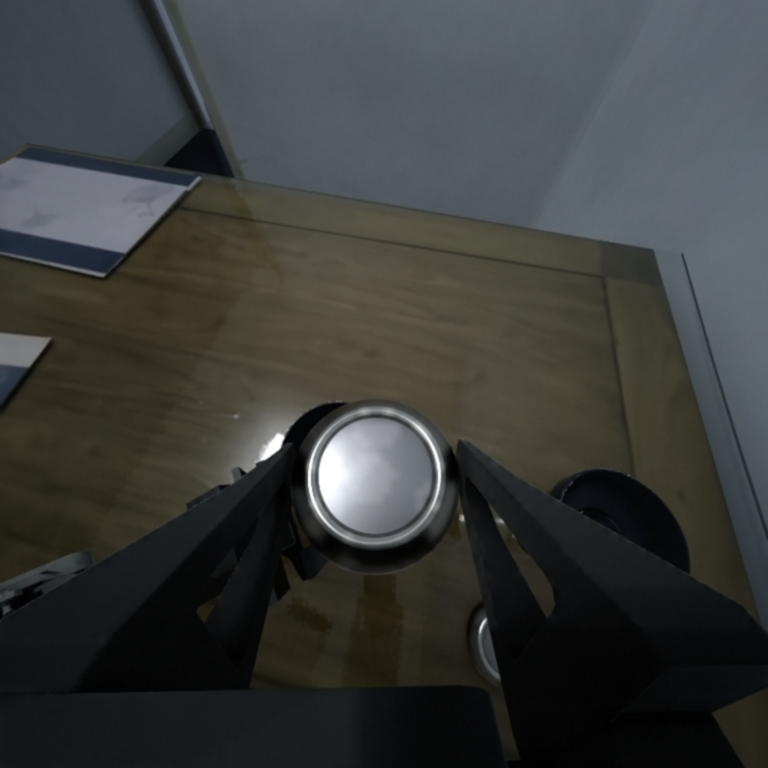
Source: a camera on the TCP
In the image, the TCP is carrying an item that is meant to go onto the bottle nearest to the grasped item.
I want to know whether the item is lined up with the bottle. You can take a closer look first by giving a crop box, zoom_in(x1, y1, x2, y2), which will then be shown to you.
zoom_in(220, 310, 590, 680)
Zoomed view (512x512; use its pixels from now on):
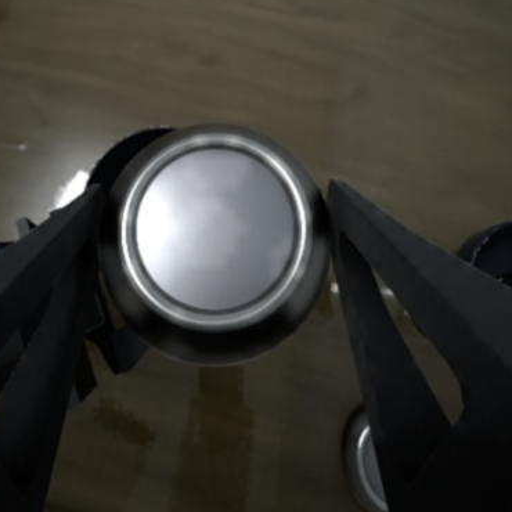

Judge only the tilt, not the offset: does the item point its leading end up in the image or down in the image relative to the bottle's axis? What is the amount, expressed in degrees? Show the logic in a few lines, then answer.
Leading end at [215, 231]
10 mm back along its center line: [215, 223]
If it were straight, that would be at [215, 226]
The difference has a component of 3.1 px up in the image
At about 3.94 px/mm, that's 3.1 / 3.94 = 0.8 mm
Its upper end leans asin(0.8 / 10) = 5° that way, so its leading end points down in the image
Answer: Down, 5°

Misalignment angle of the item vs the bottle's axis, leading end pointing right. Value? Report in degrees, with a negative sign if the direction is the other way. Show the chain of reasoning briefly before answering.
Leading end at [215, 231]
10 mm back along its center line: [215, 223]
If it were straight, that would be at [215, 226]
The difference has a component of 0.3 px right
At about 3.8 px/mm, that's 0.3 / 3.8 = 0.1 mm
Its upper end leans asin(0.1 / 10) = 1° that way, so its leading end points left
Answer: -1

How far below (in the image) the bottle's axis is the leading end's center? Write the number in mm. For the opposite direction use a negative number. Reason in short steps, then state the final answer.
Leading end at [215, 231], bottle at [159, 198]
Gap along the axis ≈ 30.4 mm
Pushed straight on, it lands at [216, 242]
Its miss has a component of 44.4 px down in the image
Scale that way ≈ 2.83 px/mm
Offset = 44.4 / 2.83 = 15.7 mm
Answer: 15.7

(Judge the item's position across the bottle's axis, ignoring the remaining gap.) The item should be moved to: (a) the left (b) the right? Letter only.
a

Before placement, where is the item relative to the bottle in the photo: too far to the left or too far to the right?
It's too far to the right.

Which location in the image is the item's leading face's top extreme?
[217, 130]

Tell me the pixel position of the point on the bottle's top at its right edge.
[239, 198]

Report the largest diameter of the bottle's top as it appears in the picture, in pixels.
167 px

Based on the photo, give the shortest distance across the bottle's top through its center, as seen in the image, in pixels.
154 px

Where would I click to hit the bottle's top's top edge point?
[165, 124]

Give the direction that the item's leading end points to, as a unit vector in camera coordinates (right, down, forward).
[-0.02, 0.51, 0.86]
